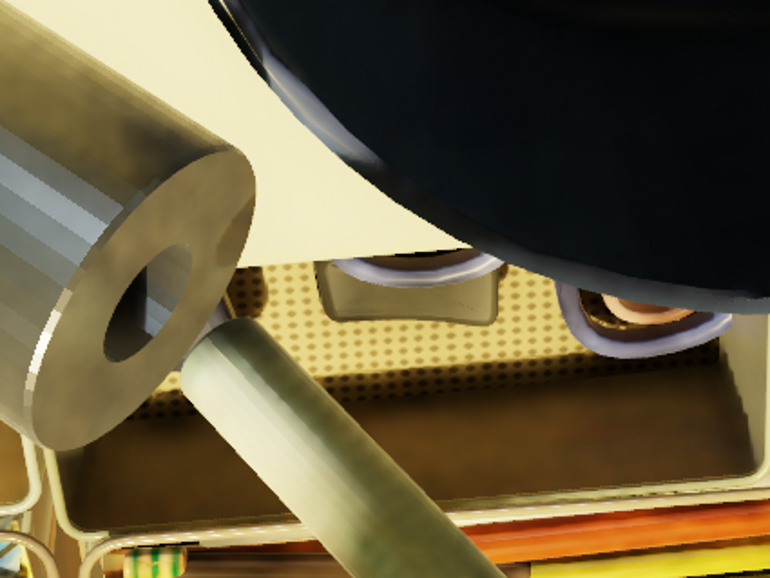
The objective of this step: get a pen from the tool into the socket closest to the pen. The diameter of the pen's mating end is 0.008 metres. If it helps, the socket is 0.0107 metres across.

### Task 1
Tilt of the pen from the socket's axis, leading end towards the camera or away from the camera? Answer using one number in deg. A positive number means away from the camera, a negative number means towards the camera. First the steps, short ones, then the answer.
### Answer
If it were straight, the pen would be seen about 71° from end-on
It's seen about 61° from end-on
Its rear end leans 71 - 61 = 10° towards the camera, so its leading end points away from the camera
Answer: +10
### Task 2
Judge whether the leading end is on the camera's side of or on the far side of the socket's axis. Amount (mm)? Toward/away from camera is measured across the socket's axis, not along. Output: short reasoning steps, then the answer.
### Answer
Leading end at [217, 354], socket at [148, 303]
Gap along the axis ≈ 5.8 mm
Pushed straight in, it lands at [159, 314]
Its miss has a component of 15.3 px away from the camera
Scale that way ≈ 4.68 px/mm
Offset = 15.3 / 4.68 = 3.3 mm
Answer: far side, 3.3 mm
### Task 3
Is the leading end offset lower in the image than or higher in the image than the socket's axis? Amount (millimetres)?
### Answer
lower, 0.3 mm
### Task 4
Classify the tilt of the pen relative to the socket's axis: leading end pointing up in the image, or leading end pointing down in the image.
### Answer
up
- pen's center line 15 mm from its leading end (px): [340, 483]
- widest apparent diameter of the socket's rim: 140 px
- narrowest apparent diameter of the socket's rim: 51 px
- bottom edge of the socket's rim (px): [109, 361]
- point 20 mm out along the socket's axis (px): [358, 444]
